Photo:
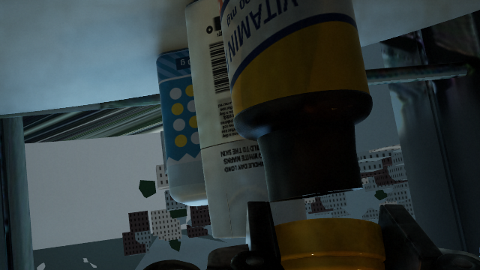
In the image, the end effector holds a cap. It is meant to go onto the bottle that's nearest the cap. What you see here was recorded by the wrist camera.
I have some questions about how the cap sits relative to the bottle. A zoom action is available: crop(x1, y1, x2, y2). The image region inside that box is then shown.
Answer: crop(260, 60, 470, 270)
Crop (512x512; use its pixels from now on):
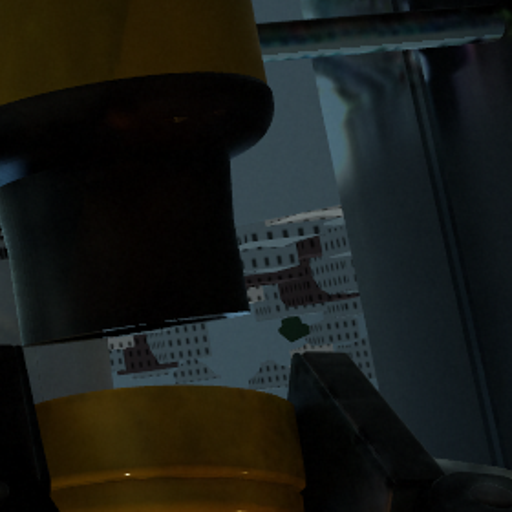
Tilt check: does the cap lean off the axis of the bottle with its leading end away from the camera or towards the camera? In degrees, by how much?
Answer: away, 15°
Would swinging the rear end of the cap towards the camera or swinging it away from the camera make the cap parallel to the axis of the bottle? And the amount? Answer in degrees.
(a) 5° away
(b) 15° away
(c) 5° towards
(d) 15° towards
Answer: b
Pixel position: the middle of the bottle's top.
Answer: (135, 330)
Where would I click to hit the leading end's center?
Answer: (145, 423)
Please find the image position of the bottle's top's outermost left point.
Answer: (21, 346)
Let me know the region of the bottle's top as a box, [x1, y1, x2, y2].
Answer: [21, 313, 251, 346]
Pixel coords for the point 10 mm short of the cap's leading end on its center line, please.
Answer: (152, 497)
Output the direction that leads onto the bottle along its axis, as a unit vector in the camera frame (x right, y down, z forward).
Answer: [-0.14, -0.98, 0.16]
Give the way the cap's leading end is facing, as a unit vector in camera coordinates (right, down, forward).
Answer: [-0.02, -0.91, 0.41]
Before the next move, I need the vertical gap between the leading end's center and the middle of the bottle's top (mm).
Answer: 12.6 mm
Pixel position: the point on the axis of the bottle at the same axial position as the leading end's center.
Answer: (150, 422)
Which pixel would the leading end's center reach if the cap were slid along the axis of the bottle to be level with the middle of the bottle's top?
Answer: (131, 331)
